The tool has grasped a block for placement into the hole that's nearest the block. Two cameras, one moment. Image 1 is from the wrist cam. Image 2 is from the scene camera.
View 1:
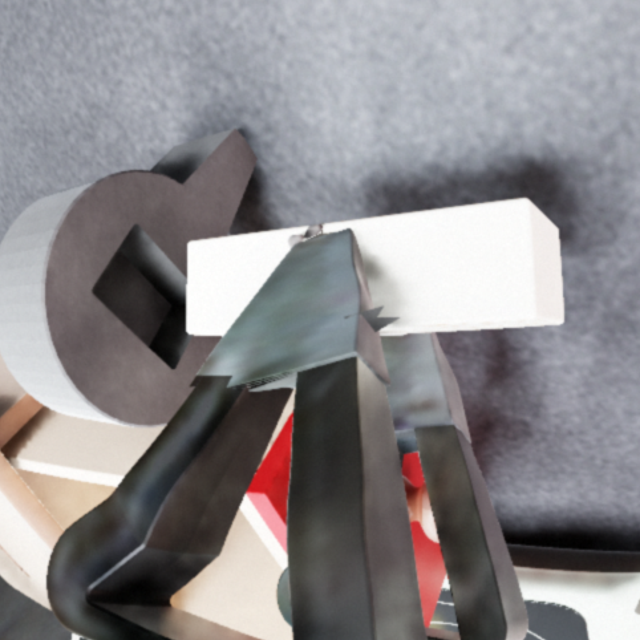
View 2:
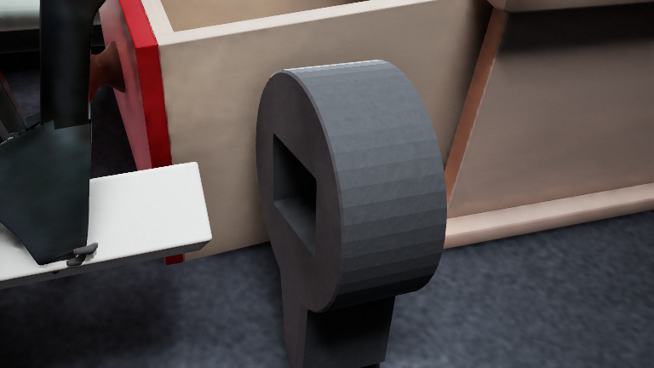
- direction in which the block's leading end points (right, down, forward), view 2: [0.95, -0.17, 0.27]
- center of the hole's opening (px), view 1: [154, 298]
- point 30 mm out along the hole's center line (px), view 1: [238, 292]
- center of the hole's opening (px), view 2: [293, 192]
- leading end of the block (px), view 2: [199, 208]
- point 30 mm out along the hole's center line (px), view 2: [186, 209]
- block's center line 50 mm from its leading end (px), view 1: [433, 277]
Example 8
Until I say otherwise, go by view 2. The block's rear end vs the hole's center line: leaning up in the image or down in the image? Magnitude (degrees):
down, 1.1 degrees
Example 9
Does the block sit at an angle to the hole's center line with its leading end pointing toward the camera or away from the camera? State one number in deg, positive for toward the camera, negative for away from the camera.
5.5
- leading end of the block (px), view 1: [228, 293]
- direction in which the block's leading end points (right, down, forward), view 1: [-0.86, 0.11, 0.50]
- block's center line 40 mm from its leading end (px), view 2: [42, 236]
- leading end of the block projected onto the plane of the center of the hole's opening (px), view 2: [292, 192]
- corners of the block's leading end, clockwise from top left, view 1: [185, 240], [266, 258], [266, 338], [184, 334]
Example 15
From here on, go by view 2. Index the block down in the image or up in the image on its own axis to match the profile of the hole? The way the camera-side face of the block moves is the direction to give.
down
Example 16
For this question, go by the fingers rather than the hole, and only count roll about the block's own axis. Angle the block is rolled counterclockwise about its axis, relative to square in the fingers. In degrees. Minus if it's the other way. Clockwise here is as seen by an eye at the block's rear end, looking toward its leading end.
19.0
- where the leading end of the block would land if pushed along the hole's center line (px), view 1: [156, 298]
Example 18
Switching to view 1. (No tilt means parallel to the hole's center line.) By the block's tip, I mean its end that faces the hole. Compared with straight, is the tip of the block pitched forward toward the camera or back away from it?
The tip is pitched forward toward the camera.
